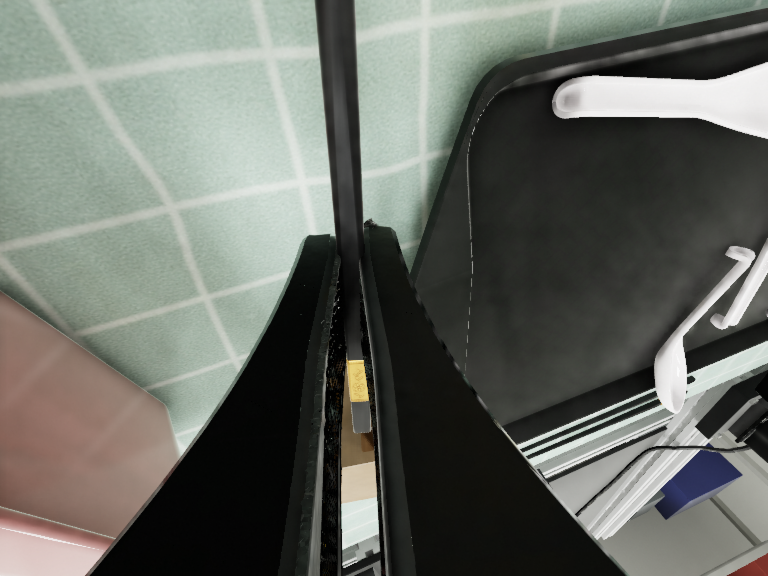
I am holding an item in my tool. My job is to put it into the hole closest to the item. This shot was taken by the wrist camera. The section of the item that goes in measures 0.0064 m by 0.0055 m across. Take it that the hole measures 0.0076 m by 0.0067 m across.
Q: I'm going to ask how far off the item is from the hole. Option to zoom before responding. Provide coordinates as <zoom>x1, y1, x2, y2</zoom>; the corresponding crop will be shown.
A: <zoom>300, 360, 400, 460</zoom>
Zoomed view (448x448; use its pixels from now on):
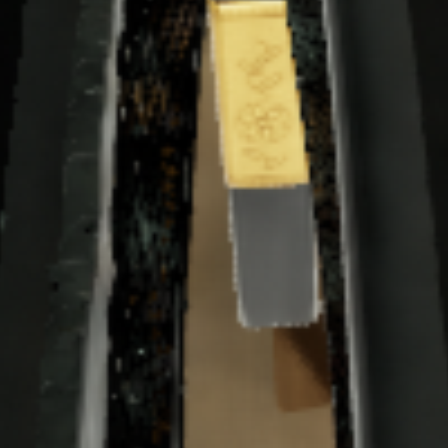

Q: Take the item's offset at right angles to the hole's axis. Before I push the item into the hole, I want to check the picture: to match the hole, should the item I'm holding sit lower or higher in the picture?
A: lower

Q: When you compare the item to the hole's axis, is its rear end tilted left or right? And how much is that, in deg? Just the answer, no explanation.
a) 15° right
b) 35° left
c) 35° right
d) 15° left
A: a
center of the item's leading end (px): [278, 288]
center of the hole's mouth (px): [317, 354]
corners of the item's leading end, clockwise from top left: [237, 249], [314, 243], [320, 328], [240, 334]
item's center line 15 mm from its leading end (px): [270, 167]
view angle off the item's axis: 29°
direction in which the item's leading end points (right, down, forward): [-0.01, 0.76, 0.65]
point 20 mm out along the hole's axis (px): [232, 232]
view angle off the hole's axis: 28°
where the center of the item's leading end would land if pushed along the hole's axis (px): [317, 344]
